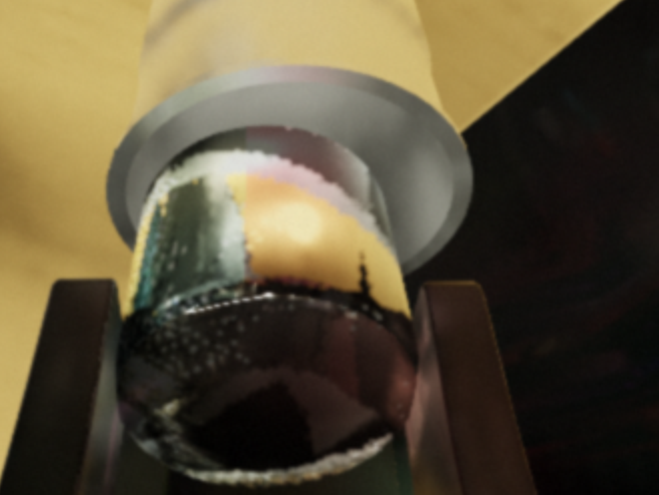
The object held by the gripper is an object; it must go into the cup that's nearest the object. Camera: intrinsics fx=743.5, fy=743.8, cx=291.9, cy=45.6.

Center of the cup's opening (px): [290, 201]
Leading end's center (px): [264, 222]
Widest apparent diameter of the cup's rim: 326 px
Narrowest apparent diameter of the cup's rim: 213 px
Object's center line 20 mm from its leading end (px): [266, 326]
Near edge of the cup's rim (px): [289, 78]
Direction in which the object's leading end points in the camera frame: [-0.05, -0.48, 0.88]
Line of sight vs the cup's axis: 50°
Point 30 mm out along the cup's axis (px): [298, 386]
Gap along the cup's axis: 4.3 mm
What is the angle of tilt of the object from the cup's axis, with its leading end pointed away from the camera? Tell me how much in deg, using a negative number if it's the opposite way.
10
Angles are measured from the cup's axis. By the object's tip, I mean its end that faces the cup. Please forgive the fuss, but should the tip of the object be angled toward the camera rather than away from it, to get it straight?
Yes
